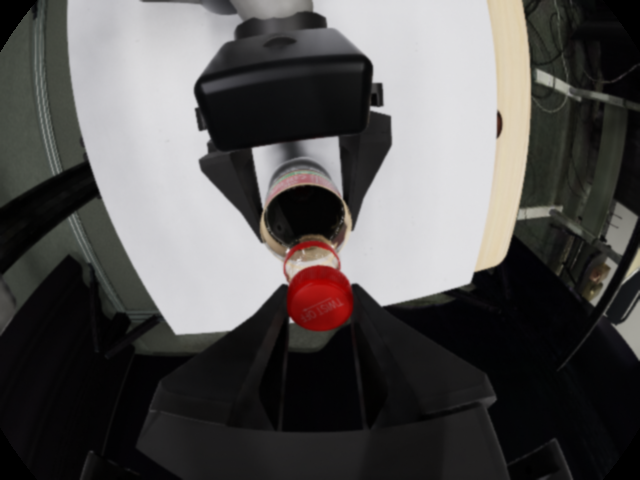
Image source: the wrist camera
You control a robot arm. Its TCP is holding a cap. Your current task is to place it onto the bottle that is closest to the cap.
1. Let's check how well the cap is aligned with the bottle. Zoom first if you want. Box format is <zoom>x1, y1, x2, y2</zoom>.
<zoom>280, 240, 400, 360</zoom>
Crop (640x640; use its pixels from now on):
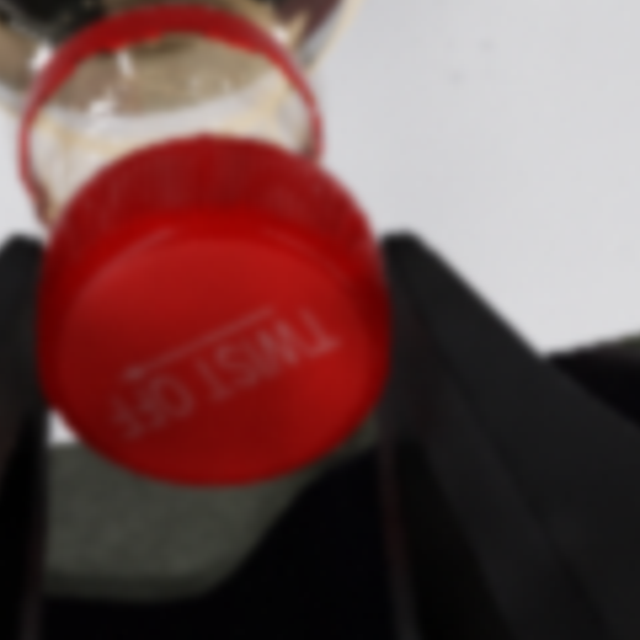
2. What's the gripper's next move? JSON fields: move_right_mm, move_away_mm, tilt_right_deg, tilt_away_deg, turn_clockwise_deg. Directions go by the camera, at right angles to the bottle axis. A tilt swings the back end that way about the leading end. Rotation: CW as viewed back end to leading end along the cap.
{"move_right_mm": -1.9, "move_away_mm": -0.1, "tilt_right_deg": 5, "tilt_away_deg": 7, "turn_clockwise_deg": 0}
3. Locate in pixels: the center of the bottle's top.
[183, 233]
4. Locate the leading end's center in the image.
[211, 278]
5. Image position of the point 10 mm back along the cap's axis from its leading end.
[213, 348]
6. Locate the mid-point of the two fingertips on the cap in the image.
[211, 289]
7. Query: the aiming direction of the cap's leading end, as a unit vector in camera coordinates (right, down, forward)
[-0.02, -0.40, 0.92]
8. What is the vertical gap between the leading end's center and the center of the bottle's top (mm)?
6.6
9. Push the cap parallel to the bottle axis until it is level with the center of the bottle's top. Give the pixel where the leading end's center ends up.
[203, 230]
